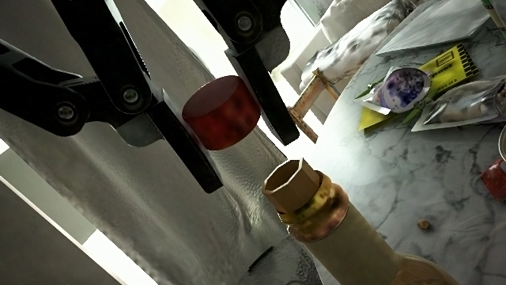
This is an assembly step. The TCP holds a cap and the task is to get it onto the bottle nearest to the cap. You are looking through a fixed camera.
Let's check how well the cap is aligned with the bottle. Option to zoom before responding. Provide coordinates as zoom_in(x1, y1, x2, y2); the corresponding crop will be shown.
zoom_in(140, 30, 320, 210)
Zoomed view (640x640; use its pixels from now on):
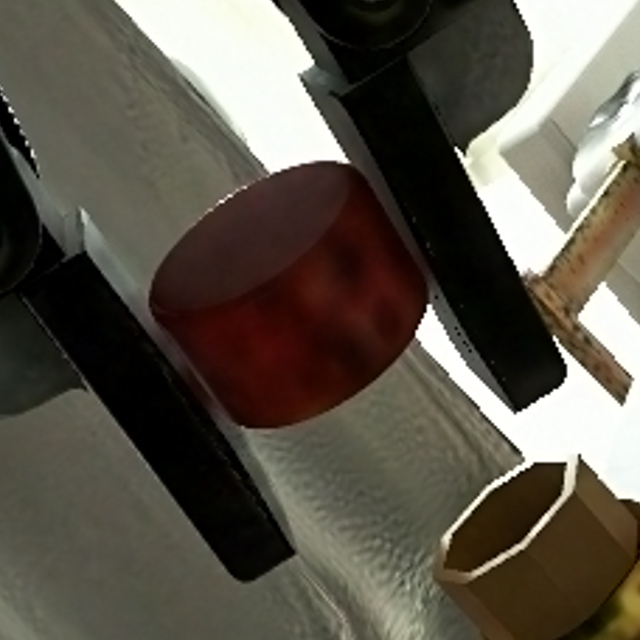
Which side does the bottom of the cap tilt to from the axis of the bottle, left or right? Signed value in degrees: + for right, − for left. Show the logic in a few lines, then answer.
Bottom at [322, 343]
10 mm back along its center line: [269, 266]
If it were straight, that would be at [255, 268]
The difference has a component of 12.1 px right
At about 10.32 px/mm, that's 12.1 / 10.32 = 1.2 mm
Its tail end leans asin(1.2 / 10) = 7° that way, so its bottom points left
Answer: -7
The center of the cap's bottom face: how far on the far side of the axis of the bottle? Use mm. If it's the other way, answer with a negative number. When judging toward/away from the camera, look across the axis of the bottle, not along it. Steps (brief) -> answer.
Bottom at [322, 343], bottle at [504, 515]
Gap along the axis ≈ 25.4 mm
Pushed straight on, it lands at [482, 521]
Its miss has a component of 10.6 px away from the camera
Scale that way ≈ 3.48 px/mm
Offset = 10.6 / 3.48 = 3.0 mm
Answer: 3.0
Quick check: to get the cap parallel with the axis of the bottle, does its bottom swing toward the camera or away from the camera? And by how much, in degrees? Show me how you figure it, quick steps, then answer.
If it were straight, the cap would be seen about 79° from end-on
It's seen about 62° from end-on
Its tail end leans 79 - 62 = 17° toward the camera, so its bottom points away from the camera
Answer: toward, 17°
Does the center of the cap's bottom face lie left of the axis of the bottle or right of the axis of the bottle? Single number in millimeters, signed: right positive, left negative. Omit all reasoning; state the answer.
-2.1
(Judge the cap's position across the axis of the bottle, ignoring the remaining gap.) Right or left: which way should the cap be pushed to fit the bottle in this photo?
It should be pushed to the right.
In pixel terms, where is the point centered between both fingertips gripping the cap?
[388, 450]
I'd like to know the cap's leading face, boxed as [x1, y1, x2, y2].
[219, 263, 430, 430]
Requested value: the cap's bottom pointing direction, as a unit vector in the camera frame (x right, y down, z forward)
[0.47, 0.71, 0.52]
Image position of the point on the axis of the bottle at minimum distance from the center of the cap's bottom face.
[342, 332]
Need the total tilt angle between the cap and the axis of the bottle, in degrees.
18°
